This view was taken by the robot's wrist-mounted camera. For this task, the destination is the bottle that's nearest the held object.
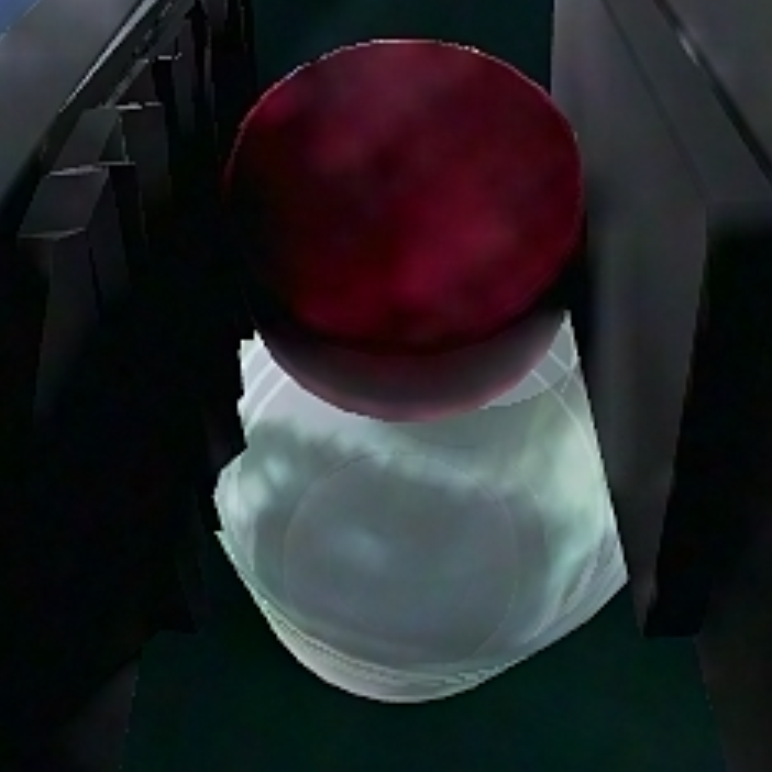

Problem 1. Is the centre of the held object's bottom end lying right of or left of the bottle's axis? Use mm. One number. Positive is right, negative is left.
-5.4

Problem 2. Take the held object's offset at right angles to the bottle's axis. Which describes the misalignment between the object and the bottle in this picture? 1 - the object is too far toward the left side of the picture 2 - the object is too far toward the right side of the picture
1

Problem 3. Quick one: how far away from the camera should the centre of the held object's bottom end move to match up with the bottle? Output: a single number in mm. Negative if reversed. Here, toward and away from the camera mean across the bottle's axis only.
3.4

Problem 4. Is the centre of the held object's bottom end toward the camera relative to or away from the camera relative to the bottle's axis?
Toward

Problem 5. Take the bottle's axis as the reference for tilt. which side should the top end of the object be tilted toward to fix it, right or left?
right

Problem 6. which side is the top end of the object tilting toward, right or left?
left
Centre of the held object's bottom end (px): [408, 272]
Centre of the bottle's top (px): [472, 285]
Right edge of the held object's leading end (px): [569, 295]
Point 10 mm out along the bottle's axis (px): [486, 229]
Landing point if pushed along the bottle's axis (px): [403, 309]
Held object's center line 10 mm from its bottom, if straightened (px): [415, 208]
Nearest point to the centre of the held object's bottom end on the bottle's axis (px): [482, 247]
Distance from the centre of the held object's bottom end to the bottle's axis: 6.3 mm
